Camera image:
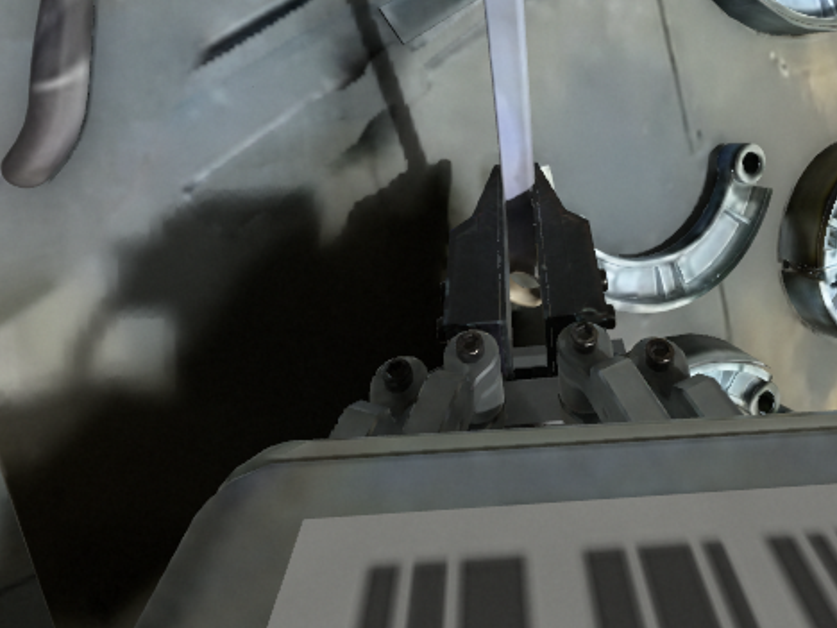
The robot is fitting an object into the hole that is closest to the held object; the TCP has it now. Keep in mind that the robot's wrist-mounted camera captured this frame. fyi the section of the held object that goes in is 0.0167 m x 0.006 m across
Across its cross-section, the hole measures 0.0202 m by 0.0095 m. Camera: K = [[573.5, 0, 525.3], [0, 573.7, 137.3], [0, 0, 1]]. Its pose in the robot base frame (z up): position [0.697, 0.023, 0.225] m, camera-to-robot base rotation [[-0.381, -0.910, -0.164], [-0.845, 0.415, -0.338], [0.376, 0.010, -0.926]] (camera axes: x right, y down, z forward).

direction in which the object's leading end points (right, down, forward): [0.05, 0.84, 0.54]
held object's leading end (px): x=525, y=299

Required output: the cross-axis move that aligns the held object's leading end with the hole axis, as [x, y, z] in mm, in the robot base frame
[-0.4, 0.7, 1.4]
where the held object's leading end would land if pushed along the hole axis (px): x=530, y=363
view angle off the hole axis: 44°

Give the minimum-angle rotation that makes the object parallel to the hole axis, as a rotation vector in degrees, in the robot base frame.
[3, 8, -3]

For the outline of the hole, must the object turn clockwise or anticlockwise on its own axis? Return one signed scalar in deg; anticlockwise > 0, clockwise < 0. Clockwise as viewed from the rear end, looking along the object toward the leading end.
18

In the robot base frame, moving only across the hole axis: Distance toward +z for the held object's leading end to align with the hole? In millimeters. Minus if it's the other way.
1.4

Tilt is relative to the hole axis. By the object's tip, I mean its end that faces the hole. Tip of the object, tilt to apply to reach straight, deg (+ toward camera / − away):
9°
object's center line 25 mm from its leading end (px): x=521, y=239

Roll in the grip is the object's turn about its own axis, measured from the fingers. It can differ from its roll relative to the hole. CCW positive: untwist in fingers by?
+17°

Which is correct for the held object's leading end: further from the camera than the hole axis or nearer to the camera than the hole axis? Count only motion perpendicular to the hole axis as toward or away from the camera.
further

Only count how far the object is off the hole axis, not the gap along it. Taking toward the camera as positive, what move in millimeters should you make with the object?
1.6 mm
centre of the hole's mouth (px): x=531, y=367
